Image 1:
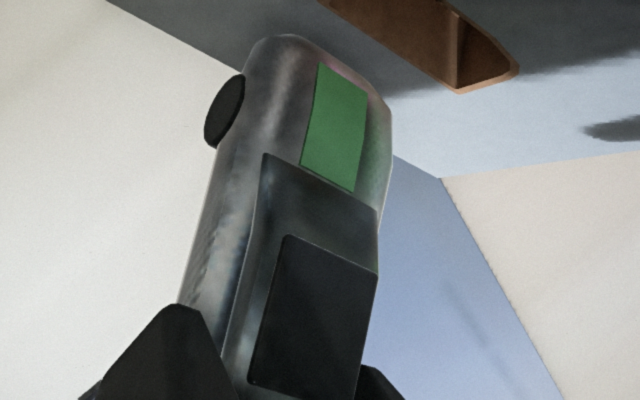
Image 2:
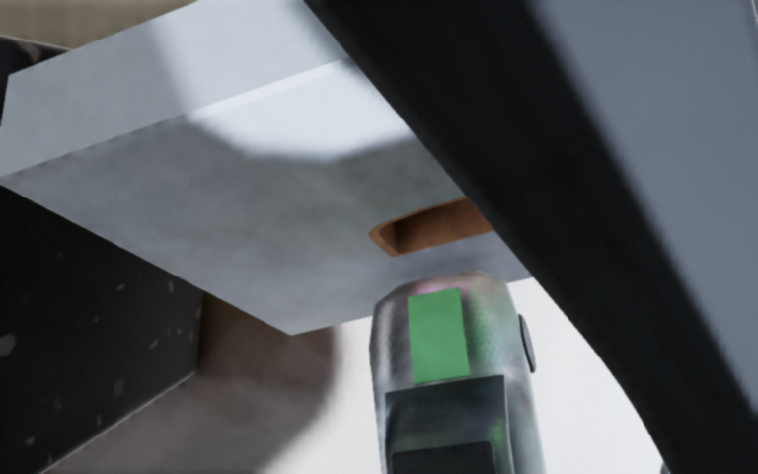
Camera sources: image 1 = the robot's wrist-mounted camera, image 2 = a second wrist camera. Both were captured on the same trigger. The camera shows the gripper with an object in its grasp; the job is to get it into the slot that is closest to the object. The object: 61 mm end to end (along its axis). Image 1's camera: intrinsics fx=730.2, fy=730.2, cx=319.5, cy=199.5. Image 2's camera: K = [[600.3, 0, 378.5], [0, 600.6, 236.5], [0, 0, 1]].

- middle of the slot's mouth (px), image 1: (430, 36)
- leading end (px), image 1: (329, 63)
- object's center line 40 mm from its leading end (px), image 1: (252, 371)
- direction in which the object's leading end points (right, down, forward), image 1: [0.22, -0.92, 0.33]
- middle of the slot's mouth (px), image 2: (464, 219)
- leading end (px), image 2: (438, 280)
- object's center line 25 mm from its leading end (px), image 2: (459, 438)
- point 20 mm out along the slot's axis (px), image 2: (493, 348)
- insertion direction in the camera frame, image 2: [-0.14, -0.89, 0.43]
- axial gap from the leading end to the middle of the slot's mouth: 4.8 mm
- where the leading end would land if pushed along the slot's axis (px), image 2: (433, 254)
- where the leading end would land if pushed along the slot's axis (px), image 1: (337, 31)
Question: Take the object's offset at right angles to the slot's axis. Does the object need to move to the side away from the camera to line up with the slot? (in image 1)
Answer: No
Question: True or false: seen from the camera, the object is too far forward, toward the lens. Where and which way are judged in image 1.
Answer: False
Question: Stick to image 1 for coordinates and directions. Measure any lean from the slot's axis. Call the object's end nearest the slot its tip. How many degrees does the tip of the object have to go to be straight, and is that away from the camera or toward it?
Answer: 4°, toward the camera
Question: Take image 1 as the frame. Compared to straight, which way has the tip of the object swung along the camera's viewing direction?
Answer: Away from the camera
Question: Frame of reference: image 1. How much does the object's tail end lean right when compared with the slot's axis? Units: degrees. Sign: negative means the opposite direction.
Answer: -1
